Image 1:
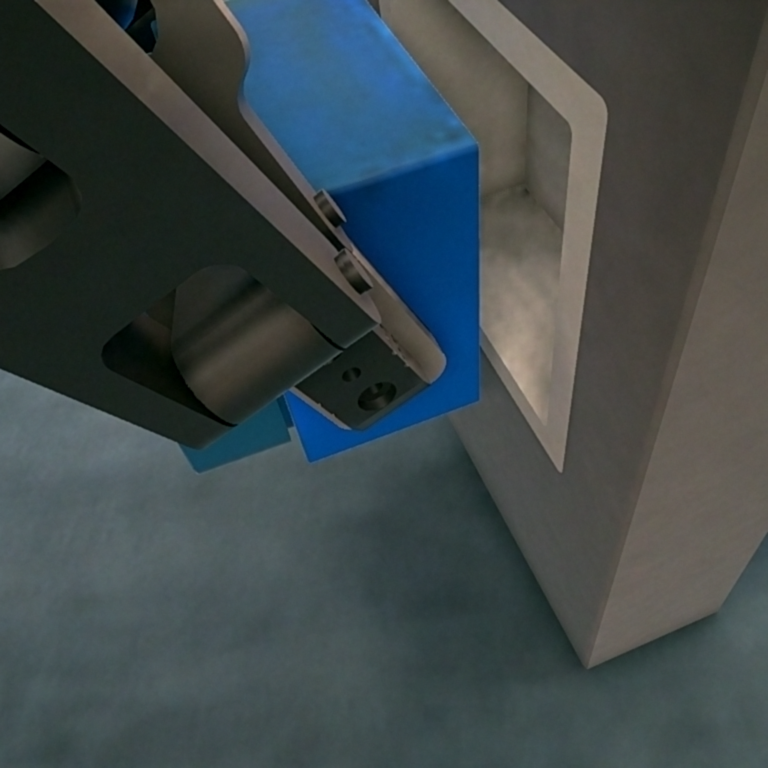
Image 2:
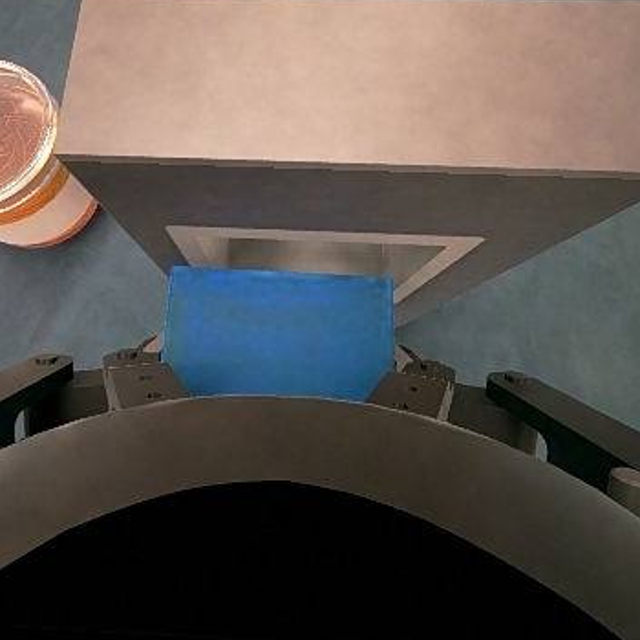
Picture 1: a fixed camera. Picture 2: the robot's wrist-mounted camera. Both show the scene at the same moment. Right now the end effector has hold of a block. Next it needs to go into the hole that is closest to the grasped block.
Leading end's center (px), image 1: (413, 194)
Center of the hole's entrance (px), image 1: (467, 192)
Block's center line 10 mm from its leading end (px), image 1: (365, 209)
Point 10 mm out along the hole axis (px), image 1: (417, 209)
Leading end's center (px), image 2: (279, 297)
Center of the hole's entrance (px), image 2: (309, 274)
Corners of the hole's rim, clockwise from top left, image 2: (195, 236), (448, 246), (383, 299), (224, 292)
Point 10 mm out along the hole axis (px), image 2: (309, 303)
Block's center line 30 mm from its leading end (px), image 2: (274, 385)
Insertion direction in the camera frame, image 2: [0.05, -0.97, 0.24]
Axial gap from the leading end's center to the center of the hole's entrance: 7.2 mm
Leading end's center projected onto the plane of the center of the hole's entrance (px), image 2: (279, 277)
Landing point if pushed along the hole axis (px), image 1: (446, 182)
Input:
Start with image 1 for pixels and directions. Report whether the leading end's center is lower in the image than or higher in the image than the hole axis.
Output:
Higher
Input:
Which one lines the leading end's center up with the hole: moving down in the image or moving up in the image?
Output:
Down
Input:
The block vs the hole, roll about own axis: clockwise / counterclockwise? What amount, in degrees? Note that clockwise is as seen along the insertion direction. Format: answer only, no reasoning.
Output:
Clockwise, 1 degree
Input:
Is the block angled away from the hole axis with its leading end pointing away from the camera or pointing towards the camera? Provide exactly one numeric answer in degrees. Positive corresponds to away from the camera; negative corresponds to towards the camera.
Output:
0
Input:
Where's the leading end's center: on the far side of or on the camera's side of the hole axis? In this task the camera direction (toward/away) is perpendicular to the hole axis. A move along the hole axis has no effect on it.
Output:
Far side
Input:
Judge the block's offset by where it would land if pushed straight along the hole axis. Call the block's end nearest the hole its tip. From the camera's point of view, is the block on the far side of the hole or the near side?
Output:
The far side
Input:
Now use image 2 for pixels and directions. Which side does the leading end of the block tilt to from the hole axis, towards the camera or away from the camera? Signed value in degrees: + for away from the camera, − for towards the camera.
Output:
1
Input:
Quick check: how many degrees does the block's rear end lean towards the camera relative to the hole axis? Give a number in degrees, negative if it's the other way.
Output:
1
